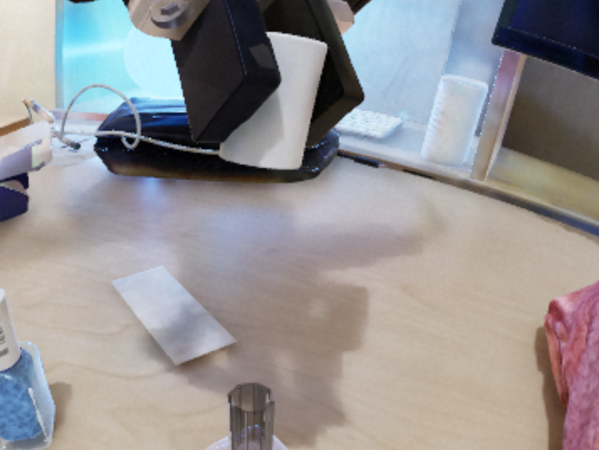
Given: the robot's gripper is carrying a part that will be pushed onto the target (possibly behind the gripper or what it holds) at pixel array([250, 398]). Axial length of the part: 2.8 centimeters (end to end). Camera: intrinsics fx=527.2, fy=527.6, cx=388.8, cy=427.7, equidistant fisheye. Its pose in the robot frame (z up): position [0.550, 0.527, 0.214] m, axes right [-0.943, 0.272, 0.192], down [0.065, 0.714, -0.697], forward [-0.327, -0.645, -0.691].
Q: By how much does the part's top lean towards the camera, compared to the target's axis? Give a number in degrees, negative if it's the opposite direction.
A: -8
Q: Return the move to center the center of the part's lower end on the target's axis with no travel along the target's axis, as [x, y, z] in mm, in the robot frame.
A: [-0.5, 4.4, 0.0]
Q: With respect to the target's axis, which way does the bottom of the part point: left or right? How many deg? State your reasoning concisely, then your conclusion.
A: Bottom at [259, 160]
20 mm back along its center line: [278, 70]
If it were straight, that would be at [269, 70]
The difference has a component of 9.0 px right
At about 4.93 px/mm, that's 9.0 / 4.93 = 1.8 mm
Its top leans asin(1.8 / 20) = 5° that way, so its bottom points left
Answer: left, 5 degrees
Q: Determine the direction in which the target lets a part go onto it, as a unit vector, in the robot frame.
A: [0.00, 0.00, -1.00]
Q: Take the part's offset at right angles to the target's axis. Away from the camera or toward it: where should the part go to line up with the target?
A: Toward it
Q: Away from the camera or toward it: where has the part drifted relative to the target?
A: Away from it
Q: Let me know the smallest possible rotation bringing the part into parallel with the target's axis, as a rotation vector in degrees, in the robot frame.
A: [-7, 6, 0]
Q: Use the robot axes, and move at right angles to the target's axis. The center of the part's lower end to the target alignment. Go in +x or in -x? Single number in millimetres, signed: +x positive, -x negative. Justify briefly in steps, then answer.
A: Move right ≈ 0.9 mm, along [-1.00, 0.10, 0.00]
Move away from the camera ≈ -4.3 mm, along [-0.10, -1.00, 0.00]
x: 0.9 × -1.0 + -4.3 × -0.1 = -0.5 mm
Answer: -0.5
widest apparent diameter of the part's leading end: 82 px
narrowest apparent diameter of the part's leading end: 13 px
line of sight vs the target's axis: 47 degrees
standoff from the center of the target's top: 65.1 mm
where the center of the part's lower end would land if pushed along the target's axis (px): [247, 387]
